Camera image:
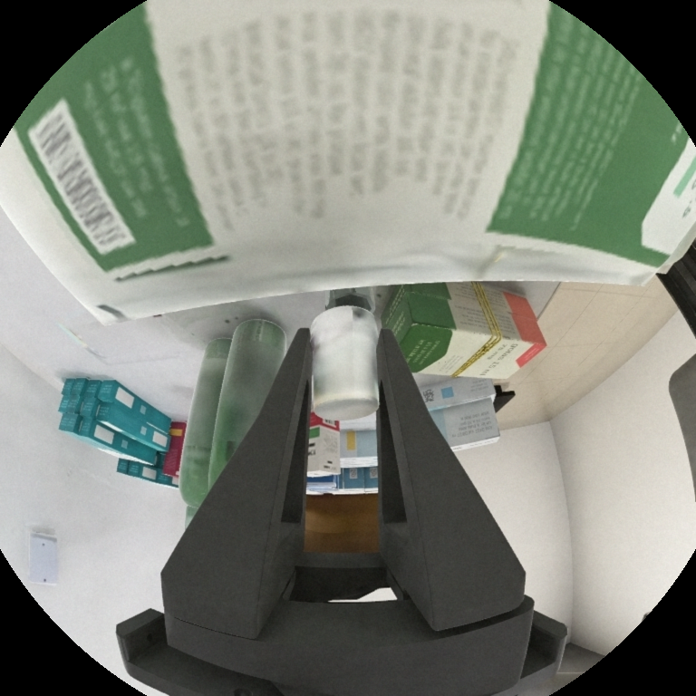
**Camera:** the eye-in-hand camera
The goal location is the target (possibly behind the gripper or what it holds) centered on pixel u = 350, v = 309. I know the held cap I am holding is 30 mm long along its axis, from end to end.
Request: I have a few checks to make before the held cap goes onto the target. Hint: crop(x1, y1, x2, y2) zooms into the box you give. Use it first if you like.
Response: crop(260, 250, 450, 440)
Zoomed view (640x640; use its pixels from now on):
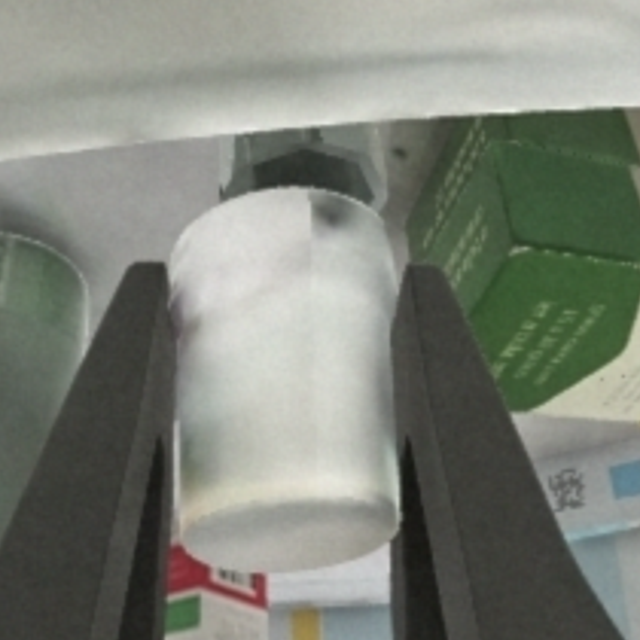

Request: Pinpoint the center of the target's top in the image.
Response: (304, 199)

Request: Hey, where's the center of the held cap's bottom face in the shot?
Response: (279, 255)

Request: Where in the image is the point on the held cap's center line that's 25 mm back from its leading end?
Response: (286, 489)

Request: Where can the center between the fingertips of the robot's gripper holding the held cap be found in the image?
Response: (284, 291)

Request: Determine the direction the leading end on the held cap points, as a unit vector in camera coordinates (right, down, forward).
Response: [-0.03, -0.83, 0.56]

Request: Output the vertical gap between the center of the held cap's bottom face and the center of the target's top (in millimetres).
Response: 7.1 mm

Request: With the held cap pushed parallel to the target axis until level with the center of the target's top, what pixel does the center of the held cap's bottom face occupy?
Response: (278, 201)

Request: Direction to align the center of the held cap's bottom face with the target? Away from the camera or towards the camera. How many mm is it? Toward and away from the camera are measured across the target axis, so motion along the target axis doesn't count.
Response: Towards, 0.2 mm

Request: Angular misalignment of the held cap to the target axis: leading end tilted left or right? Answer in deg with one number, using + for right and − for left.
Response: 0

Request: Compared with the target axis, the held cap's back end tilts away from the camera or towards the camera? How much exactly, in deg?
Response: 0°

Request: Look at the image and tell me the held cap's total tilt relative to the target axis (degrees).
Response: 0°
